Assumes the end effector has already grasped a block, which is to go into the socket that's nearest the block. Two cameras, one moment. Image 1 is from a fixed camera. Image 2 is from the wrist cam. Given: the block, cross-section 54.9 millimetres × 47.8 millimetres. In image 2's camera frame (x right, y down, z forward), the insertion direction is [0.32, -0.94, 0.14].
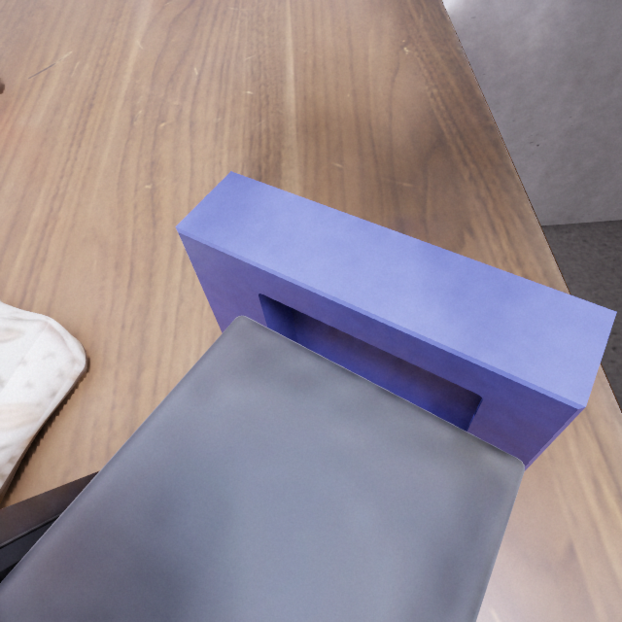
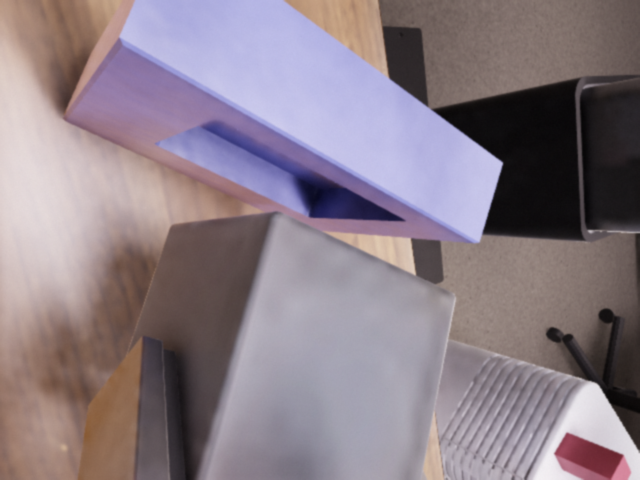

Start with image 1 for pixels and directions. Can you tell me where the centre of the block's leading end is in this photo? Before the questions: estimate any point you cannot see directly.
(355, 436)
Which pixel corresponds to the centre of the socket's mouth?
(360, 388)
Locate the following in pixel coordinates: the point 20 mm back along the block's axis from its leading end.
(305, 522)
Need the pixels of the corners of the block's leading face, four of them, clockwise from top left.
(239, 309), (530, 460), (448, 537), (253, 421)
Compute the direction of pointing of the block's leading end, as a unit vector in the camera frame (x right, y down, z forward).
[0.51, -0.66, 0.55]
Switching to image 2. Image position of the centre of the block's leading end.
(311, 257)
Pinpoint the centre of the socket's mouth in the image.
(275, 181)
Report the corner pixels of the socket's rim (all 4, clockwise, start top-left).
(153, 143), (216, 118), (408, 221), (309, 217)
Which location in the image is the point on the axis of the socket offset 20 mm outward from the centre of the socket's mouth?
(249, 251)
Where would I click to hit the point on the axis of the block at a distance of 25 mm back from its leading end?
(284, 359)
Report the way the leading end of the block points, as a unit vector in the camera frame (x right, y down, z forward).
[0.25, -0.94, 0.23]
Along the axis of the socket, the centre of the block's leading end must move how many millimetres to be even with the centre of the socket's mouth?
17.3 mm
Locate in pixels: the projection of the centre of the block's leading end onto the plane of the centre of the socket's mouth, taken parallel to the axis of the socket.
(334, 191)
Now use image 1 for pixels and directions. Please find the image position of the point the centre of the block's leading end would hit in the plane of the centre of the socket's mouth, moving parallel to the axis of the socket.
(392, 371)
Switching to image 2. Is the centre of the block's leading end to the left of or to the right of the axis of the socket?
right
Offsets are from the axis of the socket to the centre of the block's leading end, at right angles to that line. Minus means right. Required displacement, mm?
15.2 mm
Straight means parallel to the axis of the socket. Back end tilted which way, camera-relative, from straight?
Toward the camera.
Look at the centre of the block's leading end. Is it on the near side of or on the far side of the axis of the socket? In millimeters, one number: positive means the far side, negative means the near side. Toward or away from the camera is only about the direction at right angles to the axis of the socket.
-11.2
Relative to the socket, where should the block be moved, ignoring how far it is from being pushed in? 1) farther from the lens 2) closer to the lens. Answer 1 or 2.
1
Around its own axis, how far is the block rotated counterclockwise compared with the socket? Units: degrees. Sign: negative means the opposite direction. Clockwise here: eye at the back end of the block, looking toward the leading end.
-4
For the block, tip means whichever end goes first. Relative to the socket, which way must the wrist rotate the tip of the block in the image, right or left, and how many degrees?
Right, 4 degrees
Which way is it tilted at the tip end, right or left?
left
